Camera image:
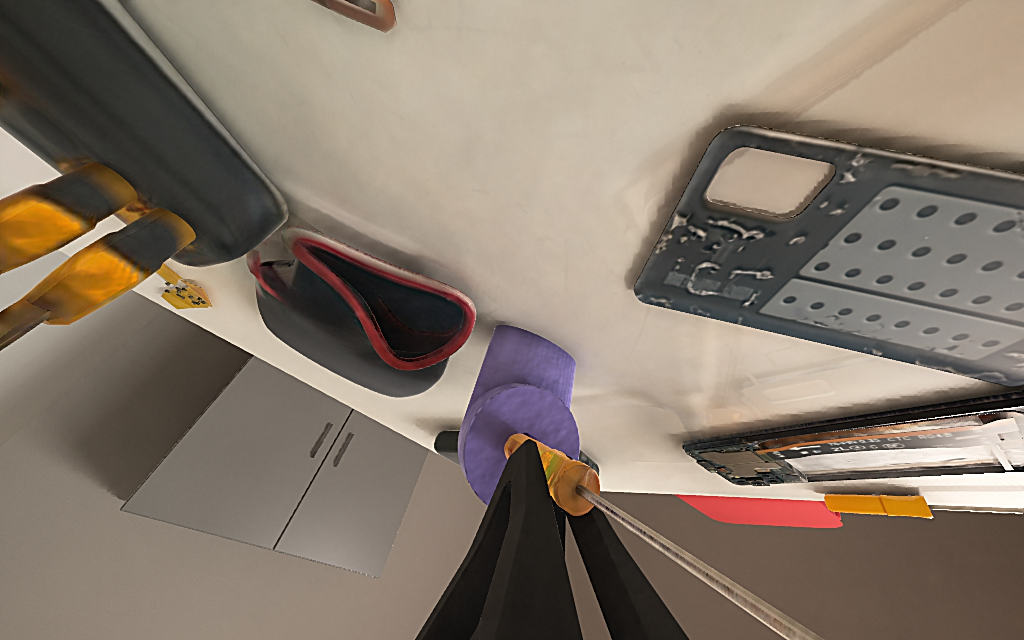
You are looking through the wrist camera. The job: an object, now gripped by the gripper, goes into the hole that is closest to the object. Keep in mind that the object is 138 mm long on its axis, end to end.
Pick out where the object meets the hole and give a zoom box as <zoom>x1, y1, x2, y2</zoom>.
<zoom>470, 400, 570, 500</zoom>
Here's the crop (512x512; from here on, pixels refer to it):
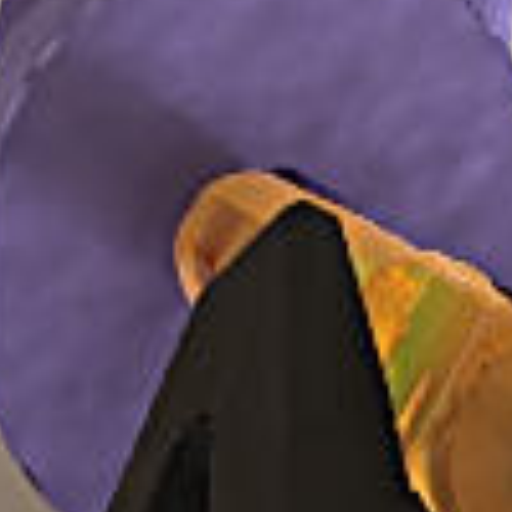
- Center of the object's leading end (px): (237, 242)
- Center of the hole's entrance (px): (283, 249)
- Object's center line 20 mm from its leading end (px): (328, 303)
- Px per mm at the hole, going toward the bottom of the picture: 12.1
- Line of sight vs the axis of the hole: 25°
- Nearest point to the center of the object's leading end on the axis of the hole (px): (287, 251)
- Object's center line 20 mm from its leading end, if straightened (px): (327, 306)
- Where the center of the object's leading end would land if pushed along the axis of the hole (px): (234, 239)
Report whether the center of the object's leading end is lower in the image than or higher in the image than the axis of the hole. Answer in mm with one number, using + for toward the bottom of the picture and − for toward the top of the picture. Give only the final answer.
-1
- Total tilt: 1°
